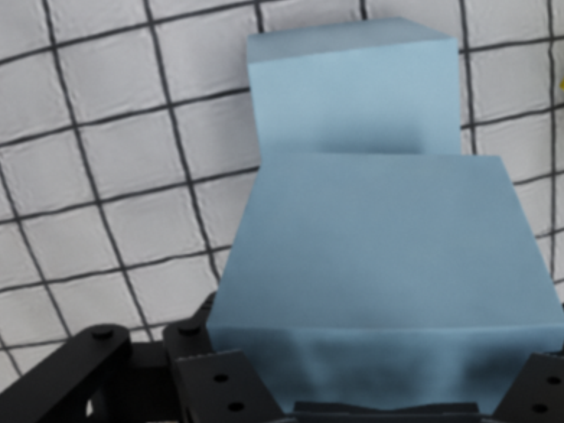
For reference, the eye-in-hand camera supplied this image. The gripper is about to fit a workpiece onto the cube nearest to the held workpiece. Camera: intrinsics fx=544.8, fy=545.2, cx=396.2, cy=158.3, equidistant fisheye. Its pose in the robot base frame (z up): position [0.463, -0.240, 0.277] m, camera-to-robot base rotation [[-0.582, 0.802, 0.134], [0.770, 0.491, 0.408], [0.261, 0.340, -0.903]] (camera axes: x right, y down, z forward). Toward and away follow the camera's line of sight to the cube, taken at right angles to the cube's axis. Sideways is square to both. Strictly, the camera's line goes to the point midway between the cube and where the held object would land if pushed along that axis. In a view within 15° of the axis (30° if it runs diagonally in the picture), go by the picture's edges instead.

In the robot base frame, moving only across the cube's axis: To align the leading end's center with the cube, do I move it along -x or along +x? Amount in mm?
20 mm -x

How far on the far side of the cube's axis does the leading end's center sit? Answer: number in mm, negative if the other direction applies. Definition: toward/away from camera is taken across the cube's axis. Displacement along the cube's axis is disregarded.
23

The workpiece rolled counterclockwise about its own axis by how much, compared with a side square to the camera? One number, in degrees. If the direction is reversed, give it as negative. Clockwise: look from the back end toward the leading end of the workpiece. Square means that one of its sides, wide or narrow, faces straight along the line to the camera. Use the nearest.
-2

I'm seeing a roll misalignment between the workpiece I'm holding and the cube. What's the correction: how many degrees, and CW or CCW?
5° CCW

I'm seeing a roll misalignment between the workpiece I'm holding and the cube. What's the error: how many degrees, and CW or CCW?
5° CW

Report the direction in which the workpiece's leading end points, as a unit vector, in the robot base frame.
[-0.24, 0.10, -0.97]

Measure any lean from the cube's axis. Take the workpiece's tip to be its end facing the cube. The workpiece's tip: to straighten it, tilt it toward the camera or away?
Away, by 2°.

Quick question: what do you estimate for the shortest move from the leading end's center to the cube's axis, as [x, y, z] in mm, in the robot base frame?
[-20.4, -15.0, 0.0]
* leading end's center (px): (381, 249)
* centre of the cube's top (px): (365, 151)
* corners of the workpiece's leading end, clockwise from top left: (264, 151), (501, 153), (474, 324), (284, 323)
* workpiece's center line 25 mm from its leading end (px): (382, 302)
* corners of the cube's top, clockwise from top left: (245, 63), (458, 37), (464, 222), (278, 258)
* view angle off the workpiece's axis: 38°
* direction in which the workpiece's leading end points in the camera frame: [-0.04, -0.48, 0.88]
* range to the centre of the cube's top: 18.6 cm
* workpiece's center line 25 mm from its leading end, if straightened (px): (402, 291)
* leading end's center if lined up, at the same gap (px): (381, 176)
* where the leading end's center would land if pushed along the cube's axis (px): (365, 217)
